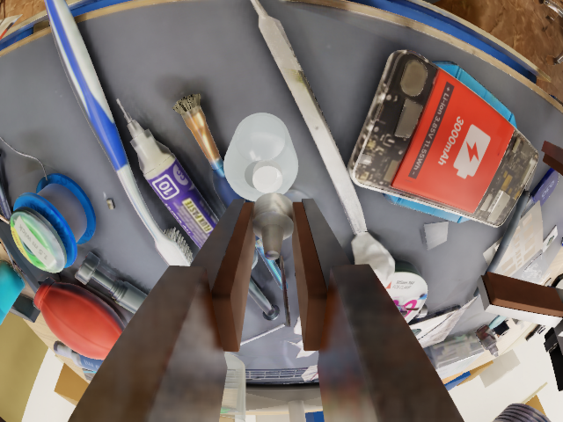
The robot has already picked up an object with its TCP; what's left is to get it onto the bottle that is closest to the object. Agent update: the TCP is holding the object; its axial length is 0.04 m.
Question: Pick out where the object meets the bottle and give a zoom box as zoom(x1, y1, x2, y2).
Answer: zoom(180, 130, 350, 300)
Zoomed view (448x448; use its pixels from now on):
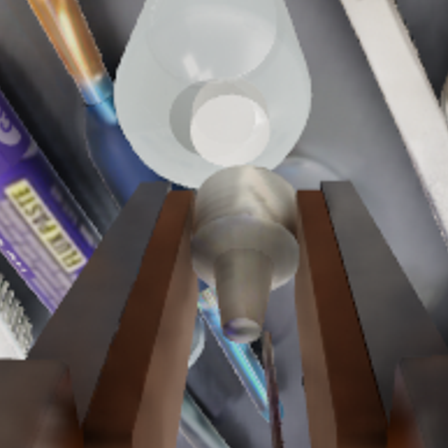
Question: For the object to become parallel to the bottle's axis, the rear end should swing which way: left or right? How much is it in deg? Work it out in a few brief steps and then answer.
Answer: Leading end at (246, 206)
30 mm back along its center line: (238, 414)
If it were straight, that would be at (263, 383)
The difference has a component of 28.7 px left
At about 11.0 px/mm, that's 28.7 / 11.0 = 2.6 mm
Its rear end leans asin(2.6 / 30) = 5° that way, so its leading end points right
Answer: 5° right
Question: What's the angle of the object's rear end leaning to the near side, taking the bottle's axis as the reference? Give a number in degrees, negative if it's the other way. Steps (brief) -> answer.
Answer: Leading end at (246, 206)
30 mm back along its center line: (238, 414)
If it were straight, that would be at (263, 383)
The difference has a component of 33.5 px to the far side
At about 7.3 px/mm, that's 33.5 / 7.3 = 4.6 mm
Its rear end leans asin(4.6 / 30) = 9° that way, so its leading end points to the near side
Answer: -9
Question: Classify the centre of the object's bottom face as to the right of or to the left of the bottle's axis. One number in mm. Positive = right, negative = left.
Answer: +1.2
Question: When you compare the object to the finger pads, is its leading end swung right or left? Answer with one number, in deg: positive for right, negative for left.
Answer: +1
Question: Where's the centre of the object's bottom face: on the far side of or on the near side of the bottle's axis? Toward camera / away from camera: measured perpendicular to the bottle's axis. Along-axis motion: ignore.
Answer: far side
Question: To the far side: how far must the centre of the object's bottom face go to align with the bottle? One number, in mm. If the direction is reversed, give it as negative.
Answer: -9.1
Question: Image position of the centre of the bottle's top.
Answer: (230, 131)
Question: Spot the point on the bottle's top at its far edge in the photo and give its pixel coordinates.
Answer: (233, 167)
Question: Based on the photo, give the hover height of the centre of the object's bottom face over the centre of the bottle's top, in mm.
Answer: 2.6
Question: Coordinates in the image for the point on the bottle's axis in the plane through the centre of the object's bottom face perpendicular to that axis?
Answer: (231, 141)
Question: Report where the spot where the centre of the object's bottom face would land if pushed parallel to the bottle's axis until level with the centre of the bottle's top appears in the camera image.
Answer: (245, 195)
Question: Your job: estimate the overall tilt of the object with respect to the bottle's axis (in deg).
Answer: 10
